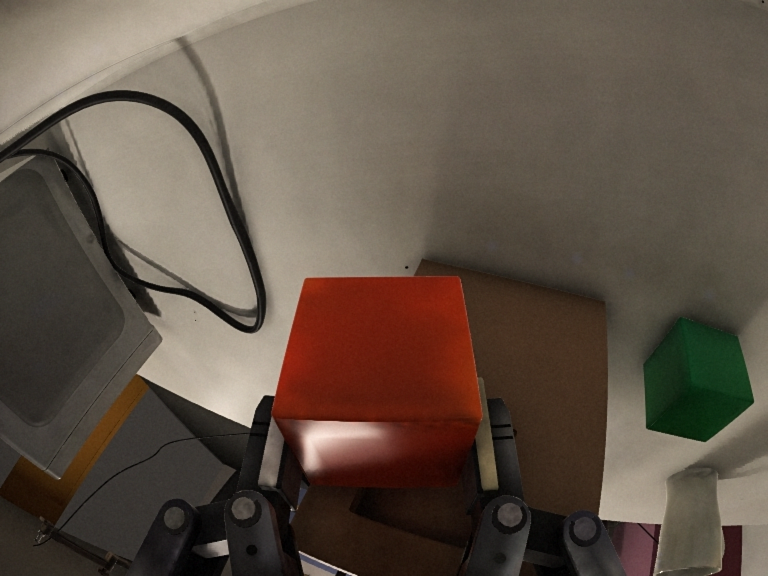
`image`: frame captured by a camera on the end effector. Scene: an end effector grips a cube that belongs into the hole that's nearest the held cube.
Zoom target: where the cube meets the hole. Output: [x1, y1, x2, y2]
[200, 106, 670, 576]
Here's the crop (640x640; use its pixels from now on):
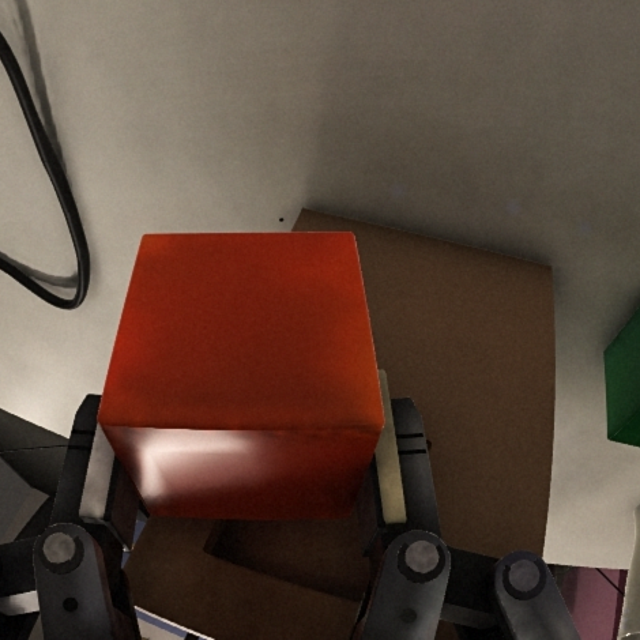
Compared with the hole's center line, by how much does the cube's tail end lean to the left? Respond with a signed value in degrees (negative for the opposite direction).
0
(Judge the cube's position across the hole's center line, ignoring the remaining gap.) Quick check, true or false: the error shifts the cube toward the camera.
False
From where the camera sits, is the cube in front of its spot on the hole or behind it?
behind
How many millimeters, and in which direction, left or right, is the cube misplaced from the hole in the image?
21 mm, left
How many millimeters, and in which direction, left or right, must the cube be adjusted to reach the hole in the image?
21 mm, right
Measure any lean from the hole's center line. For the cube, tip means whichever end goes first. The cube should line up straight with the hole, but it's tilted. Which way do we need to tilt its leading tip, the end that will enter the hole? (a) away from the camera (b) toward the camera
a
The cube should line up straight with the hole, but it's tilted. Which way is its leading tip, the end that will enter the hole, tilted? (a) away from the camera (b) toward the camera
b
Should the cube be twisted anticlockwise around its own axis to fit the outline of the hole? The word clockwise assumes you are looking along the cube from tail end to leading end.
no
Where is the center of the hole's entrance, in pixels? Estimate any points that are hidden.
[325, 497]
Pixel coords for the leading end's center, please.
[251, 433]
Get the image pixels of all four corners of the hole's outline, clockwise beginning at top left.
[269, 396], [432, 441], [390, 610], [201, 551]
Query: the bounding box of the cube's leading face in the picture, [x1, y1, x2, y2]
[148, 357, 350, 519]
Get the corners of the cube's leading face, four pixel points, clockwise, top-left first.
[170, 357], [337, 357], [350, 519], [148, 516]
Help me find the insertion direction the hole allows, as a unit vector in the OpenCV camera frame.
[0.04, 0.72, 0.69]
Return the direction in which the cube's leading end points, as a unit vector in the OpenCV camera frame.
[0.03, 0.74, 0.67]
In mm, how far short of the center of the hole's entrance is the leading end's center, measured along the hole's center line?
17 mm
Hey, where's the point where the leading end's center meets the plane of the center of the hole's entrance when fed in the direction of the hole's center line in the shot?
[253, 457]
